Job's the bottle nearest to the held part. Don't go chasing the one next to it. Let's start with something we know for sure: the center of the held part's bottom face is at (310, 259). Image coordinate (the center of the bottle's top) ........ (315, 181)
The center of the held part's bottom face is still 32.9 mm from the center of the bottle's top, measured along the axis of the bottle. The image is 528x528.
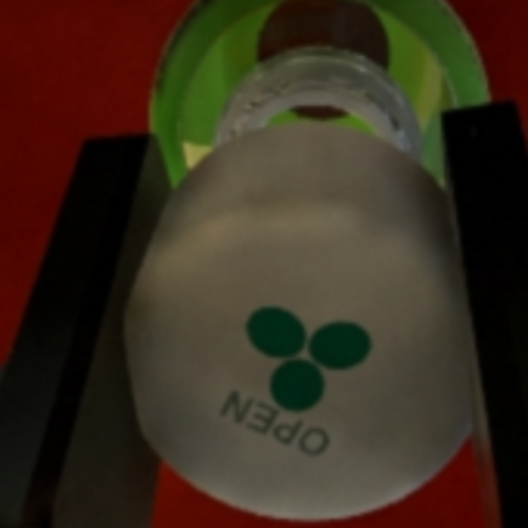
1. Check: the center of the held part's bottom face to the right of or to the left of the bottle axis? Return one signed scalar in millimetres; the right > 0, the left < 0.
-0.1

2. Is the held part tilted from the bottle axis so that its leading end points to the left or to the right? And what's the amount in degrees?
right, 2°

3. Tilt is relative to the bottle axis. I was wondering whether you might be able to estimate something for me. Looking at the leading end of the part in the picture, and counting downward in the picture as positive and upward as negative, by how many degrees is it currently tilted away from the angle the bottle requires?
-14°
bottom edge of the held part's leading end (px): (312, 390)
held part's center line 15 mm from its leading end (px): (301, 358)
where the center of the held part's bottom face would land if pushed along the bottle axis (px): (315, 183)
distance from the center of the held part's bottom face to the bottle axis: 0.3 mm
